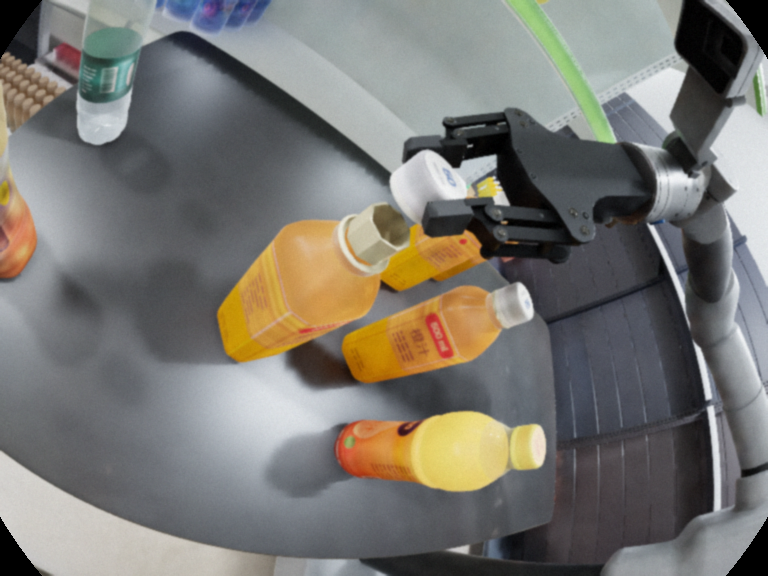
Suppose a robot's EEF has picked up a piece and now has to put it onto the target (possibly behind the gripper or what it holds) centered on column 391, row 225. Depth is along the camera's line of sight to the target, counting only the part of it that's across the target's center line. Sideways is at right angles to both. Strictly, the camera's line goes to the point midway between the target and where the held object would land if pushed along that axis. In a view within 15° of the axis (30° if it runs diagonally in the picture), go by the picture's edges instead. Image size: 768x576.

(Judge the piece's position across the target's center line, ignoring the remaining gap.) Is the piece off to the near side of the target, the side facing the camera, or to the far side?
far
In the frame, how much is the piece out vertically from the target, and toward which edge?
4.4 mm, toward the top edge
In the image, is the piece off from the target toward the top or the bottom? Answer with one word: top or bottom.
top
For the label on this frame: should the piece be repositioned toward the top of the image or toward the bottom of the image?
Bottom
